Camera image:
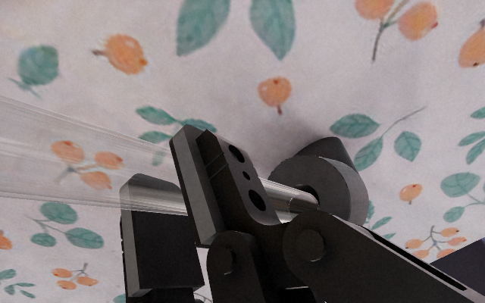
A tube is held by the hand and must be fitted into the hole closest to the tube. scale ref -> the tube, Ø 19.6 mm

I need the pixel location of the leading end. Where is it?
[303, 209]

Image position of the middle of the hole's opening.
[302, 201]

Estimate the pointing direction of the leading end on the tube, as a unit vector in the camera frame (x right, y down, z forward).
[0.58, 0.24, 0.78]

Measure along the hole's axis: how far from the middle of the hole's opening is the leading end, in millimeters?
8.5 mm

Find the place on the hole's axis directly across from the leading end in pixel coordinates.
[295, 202]

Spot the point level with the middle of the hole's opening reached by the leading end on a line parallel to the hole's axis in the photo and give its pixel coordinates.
[309, 208]

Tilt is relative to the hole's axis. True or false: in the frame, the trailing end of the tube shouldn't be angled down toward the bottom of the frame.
False

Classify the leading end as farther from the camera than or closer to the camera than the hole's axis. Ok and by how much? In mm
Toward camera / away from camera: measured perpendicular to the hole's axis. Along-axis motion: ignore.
4.0 mm closer

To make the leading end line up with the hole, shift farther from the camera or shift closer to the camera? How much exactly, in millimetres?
4.0 mm farther

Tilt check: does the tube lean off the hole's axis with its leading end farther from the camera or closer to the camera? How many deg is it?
2.1° farther

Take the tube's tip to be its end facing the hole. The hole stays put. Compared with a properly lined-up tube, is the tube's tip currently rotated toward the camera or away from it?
The tip is rotated 2.1° away from the camera.
